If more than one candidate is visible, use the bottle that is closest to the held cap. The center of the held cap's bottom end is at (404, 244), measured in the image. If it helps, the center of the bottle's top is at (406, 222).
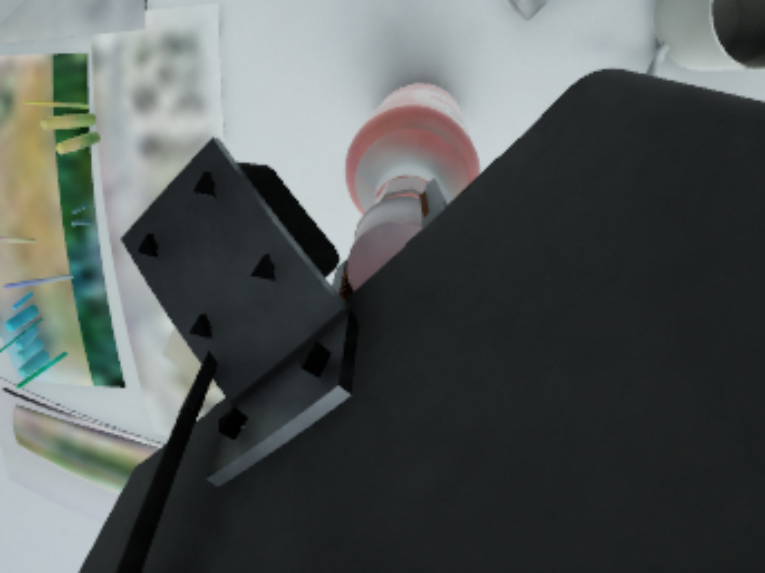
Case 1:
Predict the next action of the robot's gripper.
Shift the held cap 0.2 cm closer to the camera. Then push it straight on.
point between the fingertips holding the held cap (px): (401, 241)
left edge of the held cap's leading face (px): (353, 237)
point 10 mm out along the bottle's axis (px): (404, 231)
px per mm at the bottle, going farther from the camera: 2.8
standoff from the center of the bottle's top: 1.7 cm
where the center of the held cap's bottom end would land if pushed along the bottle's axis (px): (406, 227)
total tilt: 1 degree
